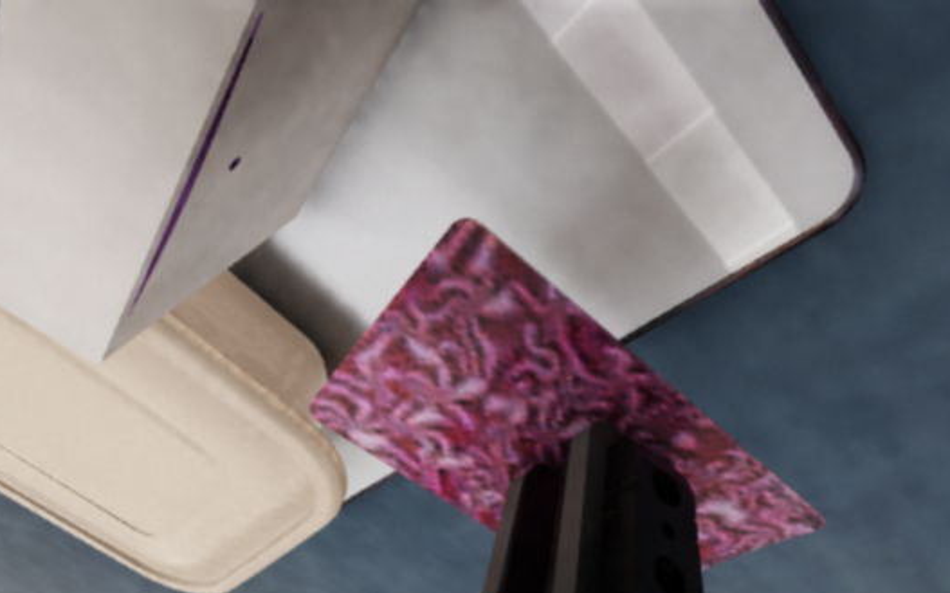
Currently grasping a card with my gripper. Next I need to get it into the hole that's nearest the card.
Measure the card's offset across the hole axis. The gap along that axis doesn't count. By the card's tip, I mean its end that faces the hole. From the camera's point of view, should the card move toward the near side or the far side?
Toward the far side.
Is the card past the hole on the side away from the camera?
No
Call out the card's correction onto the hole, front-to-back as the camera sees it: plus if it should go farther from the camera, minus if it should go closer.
+1.9 mm
